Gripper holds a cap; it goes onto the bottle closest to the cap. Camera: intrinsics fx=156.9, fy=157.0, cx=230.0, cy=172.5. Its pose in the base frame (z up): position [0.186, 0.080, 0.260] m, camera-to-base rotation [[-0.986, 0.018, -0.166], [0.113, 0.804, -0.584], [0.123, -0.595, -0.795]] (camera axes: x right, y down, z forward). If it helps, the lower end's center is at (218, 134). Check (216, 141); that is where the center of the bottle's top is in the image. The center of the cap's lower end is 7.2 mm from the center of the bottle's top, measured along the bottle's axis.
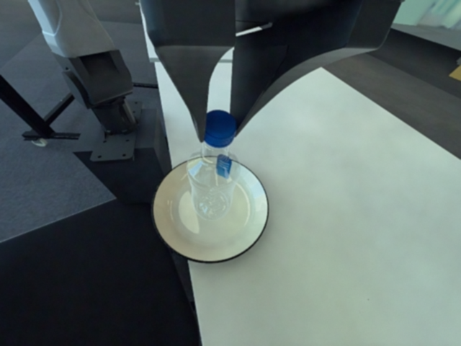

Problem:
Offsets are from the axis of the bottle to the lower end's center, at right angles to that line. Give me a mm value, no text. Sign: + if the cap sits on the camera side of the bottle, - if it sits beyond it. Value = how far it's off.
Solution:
-2.6

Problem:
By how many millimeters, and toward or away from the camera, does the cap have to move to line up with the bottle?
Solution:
2.6 mm toward the camera.

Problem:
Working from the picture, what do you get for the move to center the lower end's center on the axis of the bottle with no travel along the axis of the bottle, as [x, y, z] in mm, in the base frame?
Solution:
[1.7, 2.4, 0.0]

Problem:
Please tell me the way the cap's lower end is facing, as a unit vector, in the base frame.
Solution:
[0.03, -0.24, -0.97]

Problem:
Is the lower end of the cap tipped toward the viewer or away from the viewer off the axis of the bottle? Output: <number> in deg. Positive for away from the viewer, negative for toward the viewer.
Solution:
+14

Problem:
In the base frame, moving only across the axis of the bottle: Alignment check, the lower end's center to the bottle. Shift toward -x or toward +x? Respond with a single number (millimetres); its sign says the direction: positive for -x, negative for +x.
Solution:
-1.7

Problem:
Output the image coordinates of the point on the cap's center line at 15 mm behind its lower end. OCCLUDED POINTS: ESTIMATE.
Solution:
(219, 123)

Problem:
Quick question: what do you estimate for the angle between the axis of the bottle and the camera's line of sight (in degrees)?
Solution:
48°

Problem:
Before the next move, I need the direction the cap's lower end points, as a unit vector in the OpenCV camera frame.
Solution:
[-0.18, 0.38, 0.91]

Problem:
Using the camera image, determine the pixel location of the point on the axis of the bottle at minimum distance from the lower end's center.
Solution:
(216, 135)

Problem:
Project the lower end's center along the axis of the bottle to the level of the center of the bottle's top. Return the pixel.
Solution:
(217, 139)

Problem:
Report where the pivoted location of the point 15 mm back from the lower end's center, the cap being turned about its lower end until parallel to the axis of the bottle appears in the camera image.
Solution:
(219, 120)
